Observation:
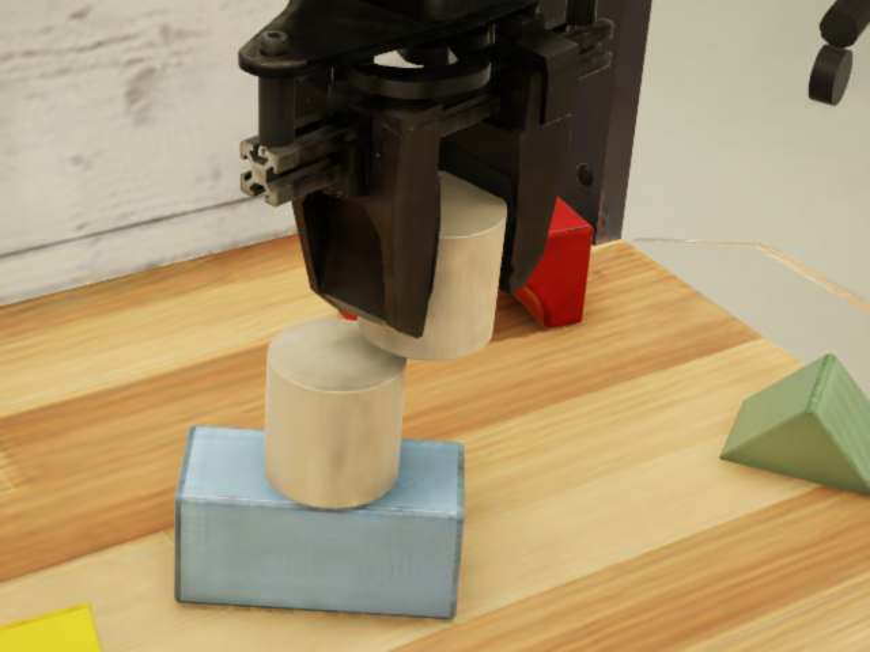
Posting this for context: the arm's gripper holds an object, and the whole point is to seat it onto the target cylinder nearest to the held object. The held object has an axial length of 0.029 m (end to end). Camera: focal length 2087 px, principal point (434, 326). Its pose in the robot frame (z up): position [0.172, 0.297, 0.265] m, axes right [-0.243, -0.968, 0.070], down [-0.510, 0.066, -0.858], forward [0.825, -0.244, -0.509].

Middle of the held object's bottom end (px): (424, 325)
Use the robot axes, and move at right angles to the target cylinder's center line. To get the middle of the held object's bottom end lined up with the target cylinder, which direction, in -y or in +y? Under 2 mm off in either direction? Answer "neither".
+y
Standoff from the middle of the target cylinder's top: 2 mm
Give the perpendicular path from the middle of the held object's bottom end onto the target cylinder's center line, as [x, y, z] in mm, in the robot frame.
[-4.5, 19.5, 0.0]
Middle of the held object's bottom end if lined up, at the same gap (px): (337, 343)
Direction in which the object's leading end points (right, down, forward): [-0.09, 0.85, 0.52]
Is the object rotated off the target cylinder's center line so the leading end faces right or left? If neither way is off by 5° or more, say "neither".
neither
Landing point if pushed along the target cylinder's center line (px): (424, 335)
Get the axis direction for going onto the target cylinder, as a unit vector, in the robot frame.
[0.00, 0.00, -1.00]
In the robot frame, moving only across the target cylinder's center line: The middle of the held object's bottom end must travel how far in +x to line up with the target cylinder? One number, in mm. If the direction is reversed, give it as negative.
-5
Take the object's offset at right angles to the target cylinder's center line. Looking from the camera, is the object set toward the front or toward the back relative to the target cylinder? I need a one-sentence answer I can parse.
It is set toward the back.
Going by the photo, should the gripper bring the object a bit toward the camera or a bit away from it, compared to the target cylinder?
A bit toward the camera, 9 mm.
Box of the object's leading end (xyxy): [357, 290, 492, 362]
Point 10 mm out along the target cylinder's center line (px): (339, 310)
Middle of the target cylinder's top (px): (337, 353)
